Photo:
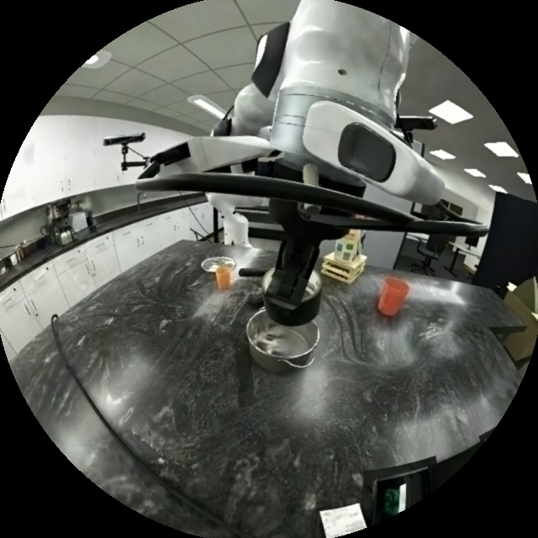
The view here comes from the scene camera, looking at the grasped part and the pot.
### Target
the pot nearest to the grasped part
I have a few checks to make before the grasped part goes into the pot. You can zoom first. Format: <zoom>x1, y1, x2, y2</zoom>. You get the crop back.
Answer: <zoom>220, 250, 360, 390</zoom>
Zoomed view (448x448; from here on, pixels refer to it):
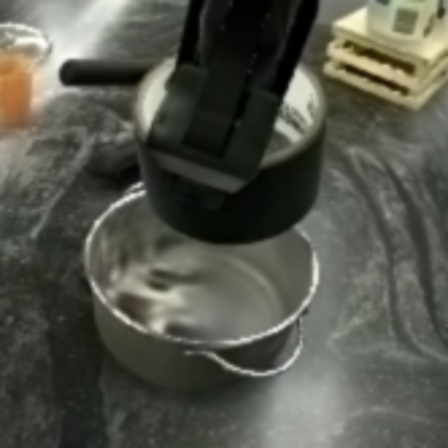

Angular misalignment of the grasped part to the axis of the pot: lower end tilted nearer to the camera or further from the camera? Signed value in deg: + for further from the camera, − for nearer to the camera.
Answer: 12

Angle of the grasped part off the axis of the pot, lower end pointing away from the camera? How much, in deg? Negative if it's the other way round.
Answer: 12

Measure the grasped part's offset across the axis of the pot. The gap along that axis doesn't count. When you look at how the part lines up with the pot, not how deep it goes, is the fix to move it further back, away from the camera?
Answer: No

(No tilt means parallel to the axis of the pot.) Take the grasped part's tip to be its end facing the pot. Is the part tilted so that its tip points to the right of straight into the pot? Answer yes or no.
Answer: yes

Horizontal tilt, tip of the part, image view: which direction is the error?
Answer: Right
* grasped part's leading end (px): (232, 173)
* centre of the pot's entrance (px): (203, 253)
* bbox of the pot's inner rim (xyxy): [89, 186, 314, 339]
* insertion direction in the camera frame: [-0.06, 0.90, 0.43]
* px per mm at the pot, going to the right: 1.9
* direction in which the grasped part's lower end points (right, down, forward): [0.09, 0.80, 0.59]
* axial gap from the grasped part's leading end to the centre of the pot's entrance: 45.5 mm
